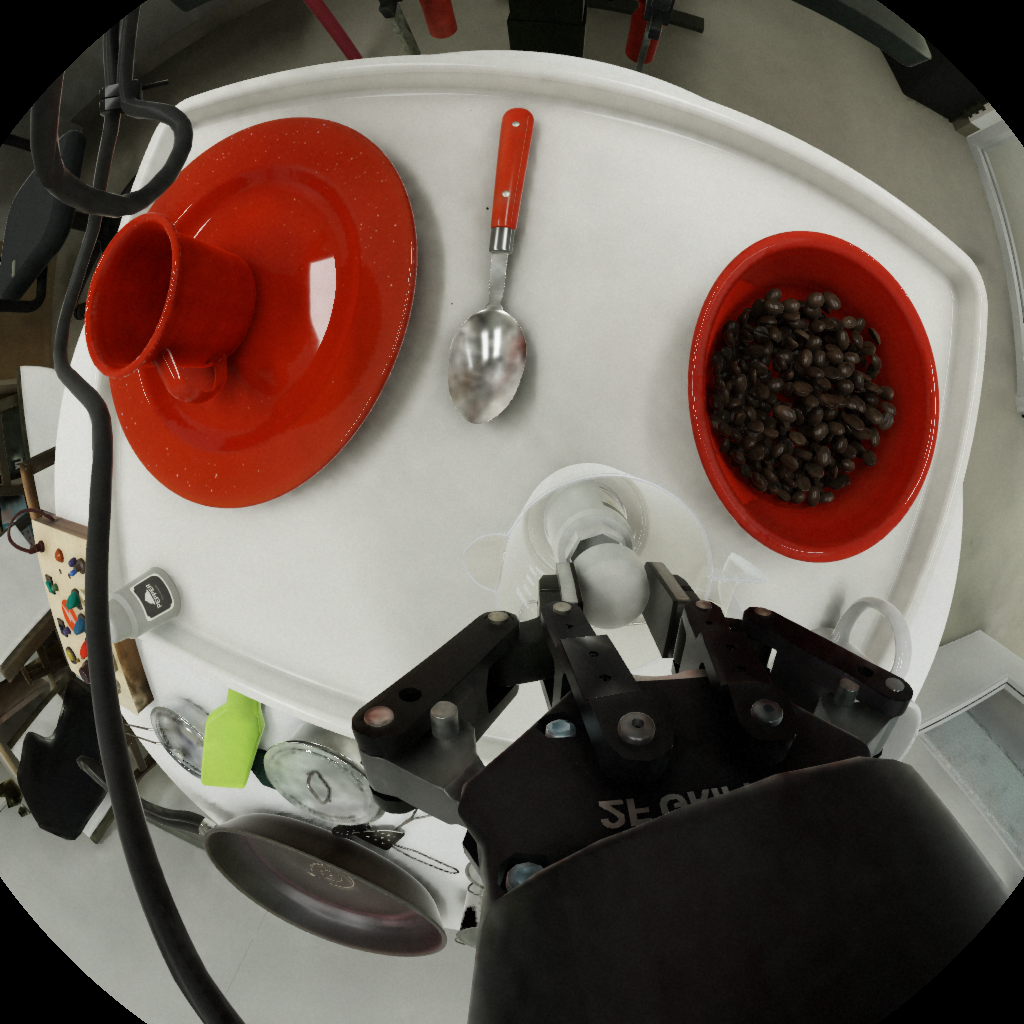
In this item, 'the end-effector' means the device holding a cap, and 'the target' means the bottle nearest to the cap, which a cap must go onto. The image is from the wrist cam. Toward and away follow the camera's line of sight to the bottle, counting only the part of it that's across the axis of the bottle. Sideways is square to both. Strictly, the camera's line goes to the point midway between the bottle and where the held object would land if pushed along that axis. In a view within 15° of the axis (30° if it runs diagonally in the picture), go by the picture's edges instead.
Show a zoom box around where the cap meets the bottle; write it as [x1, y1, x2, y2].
[530, 490, 680, 640]
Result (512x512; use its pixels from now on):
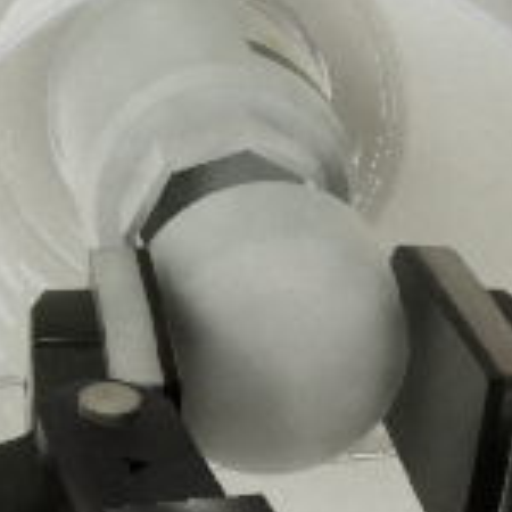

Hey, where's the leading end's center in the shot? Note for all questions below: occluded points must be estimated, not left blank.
[261, 312]

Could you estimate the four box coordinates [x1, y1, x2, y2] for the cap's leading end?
[123, 181, 394, 433]

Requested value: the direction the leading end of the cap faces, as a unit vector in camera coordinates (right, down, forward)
[0.04, -0.26, 0.96]

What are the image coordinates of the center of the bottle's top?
[234, 245]

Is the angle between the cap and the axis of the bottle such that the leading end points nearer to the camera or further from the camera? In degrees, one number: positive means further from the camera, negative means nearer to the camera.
-2

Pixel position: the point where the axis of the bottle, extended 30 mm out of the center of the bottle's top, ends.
[269, 352]

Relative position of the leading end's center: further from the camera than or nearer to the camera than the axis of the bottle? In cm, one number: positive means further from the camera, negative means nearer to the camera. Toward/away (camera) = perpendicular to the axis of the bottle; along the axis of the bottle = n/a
0.7

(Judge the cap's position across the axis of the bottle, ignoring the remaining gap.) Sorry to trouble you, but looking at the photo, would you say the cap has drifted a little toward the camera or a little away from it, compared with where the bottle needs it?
away

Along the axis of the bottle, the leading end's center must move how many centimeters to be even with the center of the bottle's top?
0.4 cm

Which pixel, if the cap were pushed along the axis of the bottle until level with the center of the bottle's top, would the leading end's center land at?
[257, 298]
